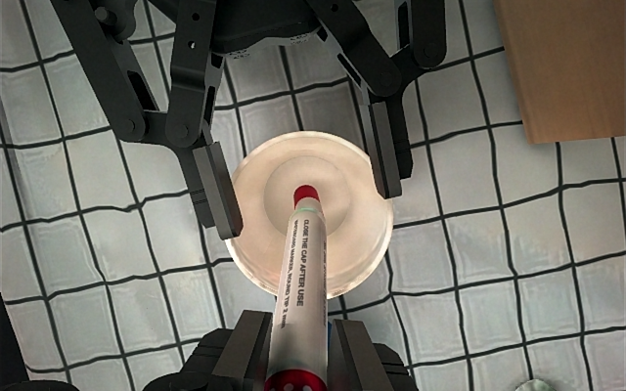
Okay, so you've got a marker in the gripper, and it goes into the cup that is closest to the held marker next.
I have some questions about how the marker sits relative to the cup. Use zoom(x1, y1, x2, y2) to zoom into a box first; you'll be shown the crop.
zoom(120, 60, 450, 390)
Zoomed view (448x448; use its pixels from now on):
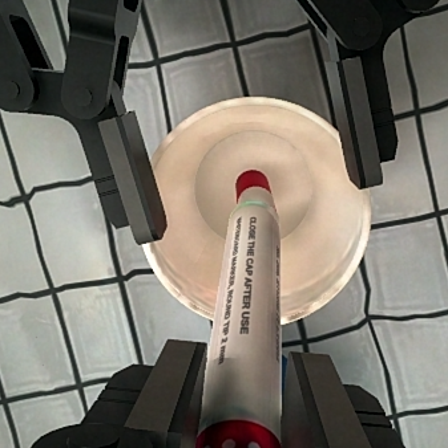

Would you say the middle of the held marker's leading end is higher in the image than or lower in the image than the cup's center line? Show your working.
Leading end at [256, 201], cup at [255, 215]
Gap along the axis ≈ 3.1 mm
Pushed straight in, it lands at [256, 200]
Its miss has a component of 14.4 px toward the top of the picture
Scale that way ≈ 3.09 px/mm
Offset = 14.4 / 3.09 = 4.7 mm
So: higher

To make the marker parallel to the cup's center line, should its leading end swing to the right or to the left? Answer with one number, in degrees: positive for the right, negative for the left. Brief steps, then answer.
Leading end at [256, 201]
50 mm back along its center line: [249, 297]
If it were straight, that would be at [257, 227]
The difference has a component of 8.5 px to the left
At about 4.26 px/mm, that's 8.5 / 4.26 = 2.0 mm
Its rear end leans asin(2.0 / 50) = 2° that way, so its leading end points to the right
So: -2

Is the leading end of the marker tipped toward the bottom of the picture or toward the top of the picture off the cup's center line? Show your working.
Leading end at [256, 201]
50 mm back along its center line: [249, 297]
If it were straight, that would be at [257, 227]
The difference has a component of 72.8 px toward the bottom of the picture
At about 4.19 px/mm, that's 72.8 / 4.19 = 17.4 mm
Its rear end leans asin(17.4 / 50) = 20° that way, so its leading end points toward the top of the picture
So: up

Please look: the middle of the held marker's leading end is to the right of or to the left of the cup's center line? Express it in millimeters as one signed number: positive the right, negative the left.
+0.4

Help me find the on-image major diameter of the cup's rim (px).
218 px

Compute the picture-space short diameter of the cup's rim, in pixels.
213 px

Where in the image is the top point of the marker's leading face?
[255, 185]

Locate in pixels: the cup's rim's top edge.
[254, 105]

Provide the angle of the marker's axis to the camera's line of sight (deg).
27°

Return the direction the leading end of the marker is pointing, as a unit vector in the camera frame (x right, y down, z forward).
[0.03, -0.43, 0.90]
